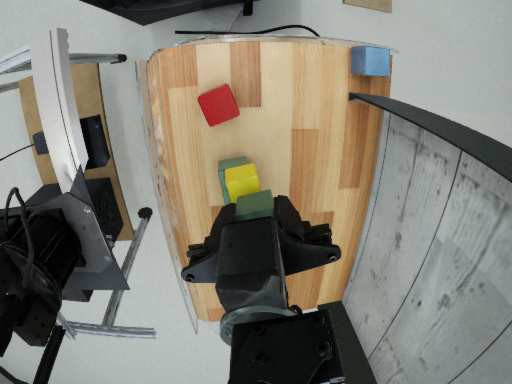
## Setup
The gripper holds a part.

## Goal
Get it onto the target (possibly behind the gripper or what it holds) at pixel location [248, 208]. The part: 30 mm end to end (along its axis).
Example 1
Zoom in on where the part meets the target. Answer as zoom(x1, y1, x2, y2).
zoom(180, 140, 340, 300)
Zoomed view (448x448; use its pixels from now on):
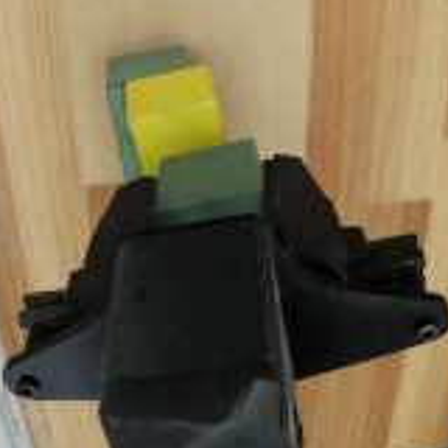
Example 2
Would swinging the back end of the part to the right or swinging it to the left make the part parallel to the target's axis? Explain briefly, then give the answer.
Leading end at [218, 188]
10 mm back along its center line: [218, 205]
If it were straight, that would be at [222, 205]
The difference has a component of 3.7 px to the left
At about 3.45 px/mm, that's 3.7 / 3.45 = 1.1 mm
Its back end leans asin(1.1 / 10) = 6° that way, so its leading end points to the right
So: Right
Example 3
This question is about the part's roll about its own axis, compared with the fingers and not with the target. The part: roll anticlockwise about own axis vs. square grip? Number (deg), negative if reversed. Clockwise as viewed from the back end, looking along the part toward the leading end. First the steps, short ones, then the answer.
Across its leading end, its midline runs from [171, 198] to [265, 177]
Square in the fingers, that would run from [170, 195] to [265, 179]
So it's rolled about 4° anticlockwise
So: 4
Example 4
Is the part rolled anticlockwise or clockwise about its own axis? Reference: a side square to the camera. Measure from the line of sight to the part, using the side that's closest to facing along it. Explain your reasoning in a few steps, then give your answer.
Across its leading end, its midline runs from [171, 198] to [265, 177]
Square to the camera, that would run from [169, 189] to [266, 186]
So it's rolled about 13° anticlockwise
So: Anticlockwise
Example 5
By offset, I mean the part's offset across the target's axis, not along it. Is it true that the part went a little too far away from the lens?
No
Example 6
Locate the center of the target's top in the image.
[192, 192]
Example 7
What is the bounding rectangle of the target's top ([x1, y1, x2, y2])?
[125, 97, 251, 274]
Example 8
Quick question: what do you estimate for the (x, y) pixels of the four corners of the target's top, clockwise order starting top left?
[125, 118], [218, 97], [251, 256], [170, 274]
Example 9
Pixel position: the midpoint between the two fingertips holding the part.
[217, 200]
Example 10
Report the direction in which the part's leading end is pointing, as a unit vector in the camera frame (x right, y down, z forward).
[-0.01, -0.47, 0.88]
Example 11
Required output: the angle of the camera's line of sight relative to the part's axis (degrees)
31°
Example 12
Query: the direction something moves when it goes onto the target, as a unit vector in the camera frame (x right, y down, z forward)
[-0.12, -0.46, 0.88]
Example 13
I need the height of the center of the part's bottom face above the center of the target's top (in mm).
8.1 mm
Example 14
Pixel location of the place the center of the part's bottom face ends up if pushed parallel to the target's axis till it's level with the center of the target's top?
[214, 174]
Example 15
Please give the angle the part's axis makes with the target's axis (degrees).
6°
